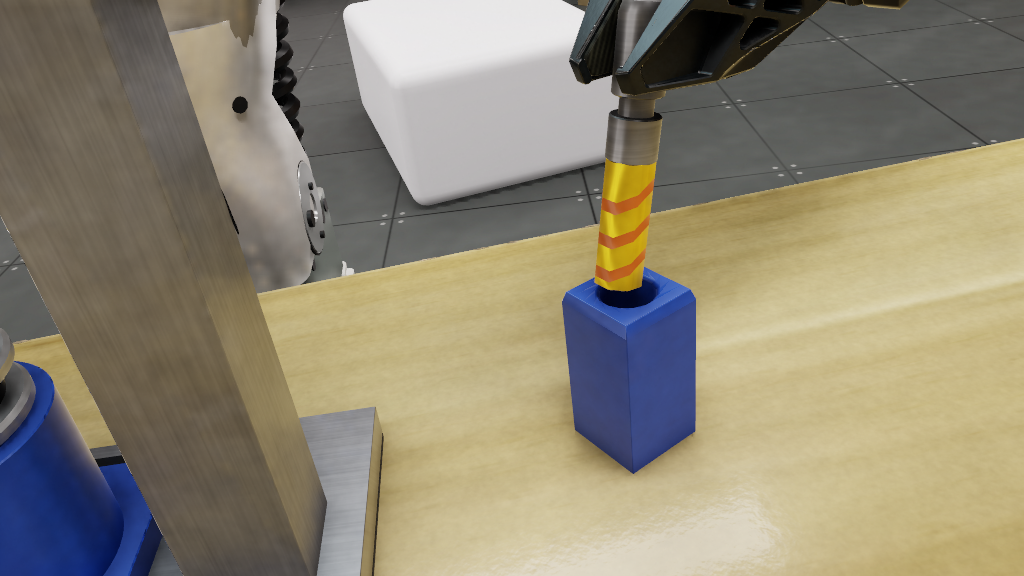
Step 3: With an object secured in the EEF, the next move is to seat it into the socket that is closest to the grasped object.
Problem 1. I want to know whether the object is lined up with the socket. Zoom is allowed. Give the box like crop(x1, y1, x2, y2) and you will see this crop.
crop(440, 120, 740, 420)
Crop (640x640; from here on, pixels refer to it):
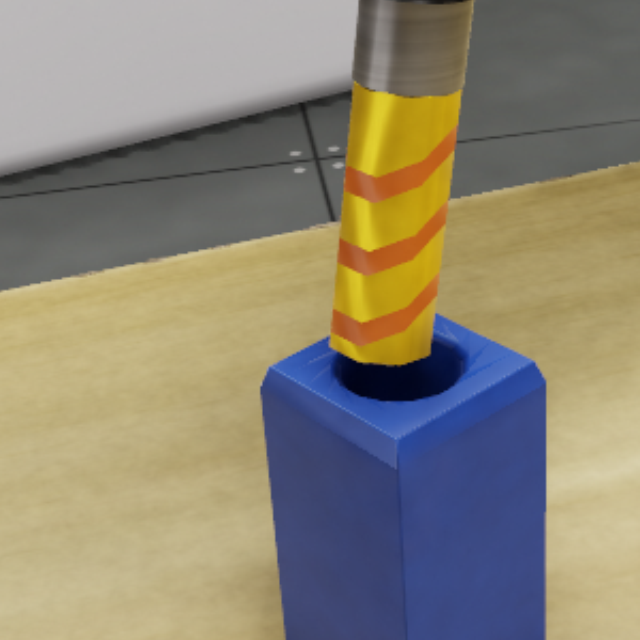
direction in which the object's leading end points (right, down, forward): [-0.04, 0.90, 0.42]
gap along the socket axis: 4.1 mm
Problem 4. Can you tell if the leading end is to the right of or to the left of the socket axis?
left
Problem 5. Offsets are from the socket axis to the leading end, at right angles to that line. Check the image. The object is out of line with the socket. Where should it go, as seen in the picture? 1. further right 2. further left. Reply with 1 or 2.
1
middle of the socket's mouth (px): (399,363)
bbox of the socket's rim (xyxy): [336, 329, 464, 398]
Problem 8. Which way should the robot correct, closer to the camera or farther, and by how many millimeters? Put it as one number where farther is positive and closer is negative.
+2.1 mm
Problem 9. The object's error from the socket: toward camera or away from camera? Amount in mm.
Toward camera, 2.1 mm.
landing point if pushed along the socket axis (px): (380,374)
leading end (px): (379,344)
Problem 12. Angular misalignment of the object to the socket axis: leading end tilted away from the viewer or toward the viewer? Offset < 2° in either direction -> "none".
toward
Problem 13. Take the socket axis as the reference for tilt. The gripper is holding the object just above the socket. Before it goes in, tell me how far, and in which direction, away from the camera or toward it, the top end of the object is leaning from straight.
8 degrees, away from the camera
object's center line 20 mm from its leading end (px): (396,179)
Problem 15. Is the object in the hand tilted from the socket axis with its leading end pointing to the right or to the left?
left
